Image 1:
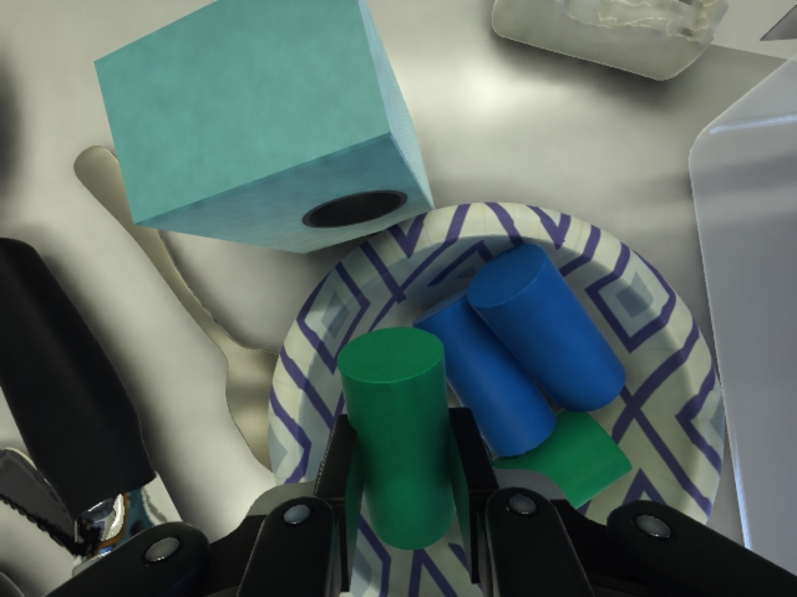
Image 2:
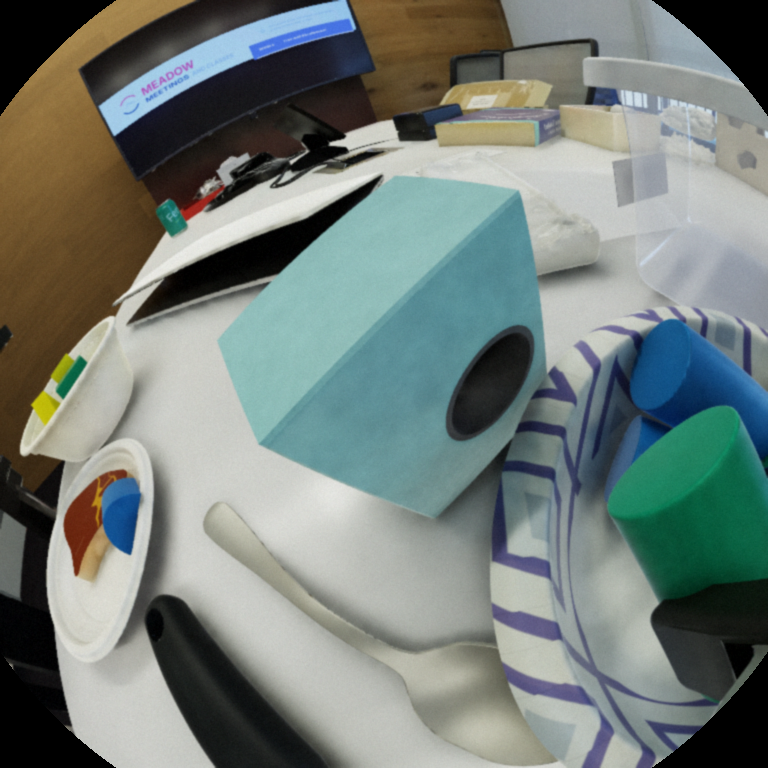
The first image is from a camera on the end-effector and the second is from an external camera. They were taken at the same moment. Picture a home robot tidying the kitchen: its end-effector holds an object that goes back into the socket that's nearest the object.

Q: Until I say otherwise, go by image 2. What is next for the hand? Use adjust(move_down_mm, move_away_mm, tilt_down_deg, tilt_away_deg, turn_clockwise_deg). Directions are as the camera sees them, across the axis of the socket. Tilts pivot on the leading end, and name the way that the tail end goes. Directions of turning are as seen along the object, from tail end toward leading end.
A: adjust(9.1, 12.8, -18, -16, 0)
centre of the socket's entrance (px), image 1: (355, 211)
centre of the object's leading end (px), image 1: (390, 350)
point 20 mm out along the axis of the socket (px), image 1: (371, 273)
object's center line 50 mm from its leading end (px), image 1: (409, 487)
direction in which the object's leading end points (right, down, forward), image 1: [-0.11, -0.92, -0.37]
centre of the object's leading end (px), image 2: (670, 458)
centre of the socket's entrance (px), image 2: (494, 386)
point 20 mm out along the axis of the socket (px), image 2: (559, 433)
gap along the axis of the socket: 42.4 mm
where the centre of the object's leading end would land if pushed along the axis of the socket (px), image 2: (494, 339)
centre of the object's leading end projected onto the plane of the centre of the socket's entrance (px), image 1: (351, 195)

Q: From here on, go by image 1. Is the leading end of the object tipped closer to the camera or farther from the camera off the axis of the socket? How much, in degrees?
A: closer, 23 deg

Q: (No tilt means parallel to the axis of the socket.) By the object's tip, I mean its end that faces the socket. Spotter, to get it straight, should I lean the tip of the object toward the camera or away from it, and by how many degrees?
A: Away from the camera, 23°
